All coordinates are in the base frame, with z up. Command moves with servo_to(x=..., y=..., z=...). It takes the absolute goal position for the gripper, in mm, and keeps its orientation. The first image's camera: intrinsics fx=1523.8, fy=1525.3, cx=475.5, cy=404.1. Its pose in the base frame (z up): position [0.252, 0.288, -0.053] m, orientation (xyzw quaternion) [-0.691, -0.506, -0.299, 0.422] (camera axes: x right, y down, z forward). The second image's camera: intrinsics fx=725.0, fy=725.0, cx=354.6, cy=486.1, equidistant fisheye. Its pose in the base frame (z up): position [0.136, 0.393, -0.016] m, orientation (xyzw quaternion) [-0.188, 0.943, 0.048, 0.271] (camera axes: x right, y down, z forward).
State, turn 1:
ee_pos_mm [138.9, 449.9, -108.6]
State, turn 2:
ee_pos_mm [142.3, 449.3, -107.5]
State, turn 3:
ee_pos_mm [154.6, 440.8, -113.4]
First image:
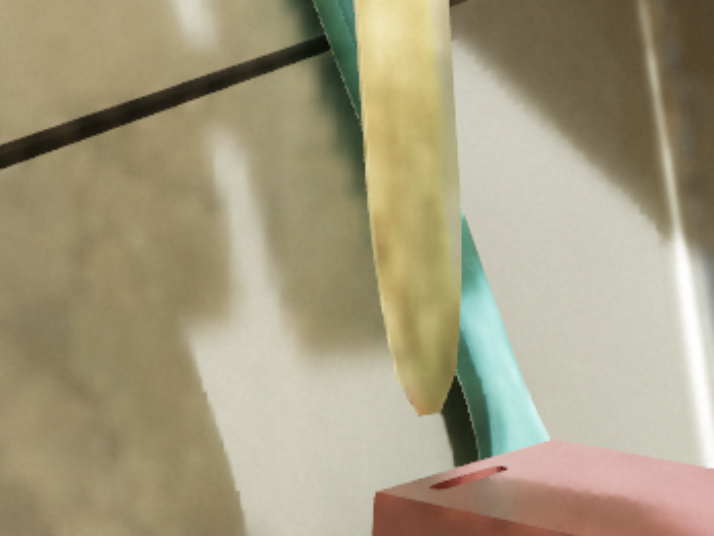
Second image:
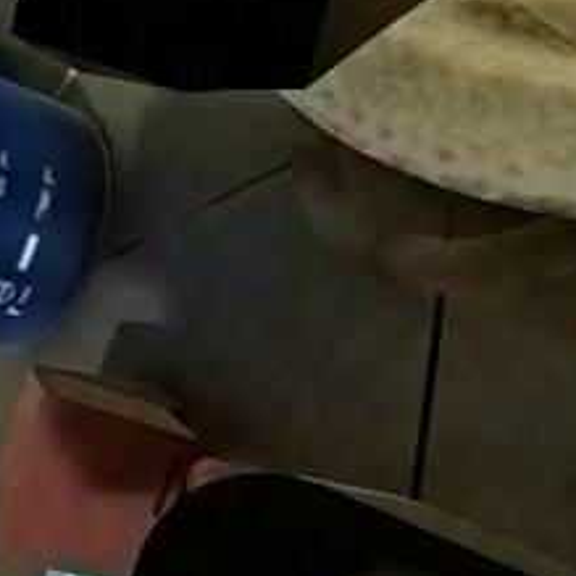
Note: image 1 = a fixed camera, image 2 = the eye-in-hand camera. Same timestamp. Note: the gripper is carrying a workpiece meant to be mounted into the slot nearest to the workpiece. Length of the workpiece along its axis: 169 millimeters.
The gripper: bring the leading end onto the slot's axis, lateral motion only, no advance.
servo_to(x=155.4, y=448.1, z=-111.6)
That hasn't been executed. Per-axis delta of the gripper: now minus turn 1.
[15.7, -9.1, -4.8]
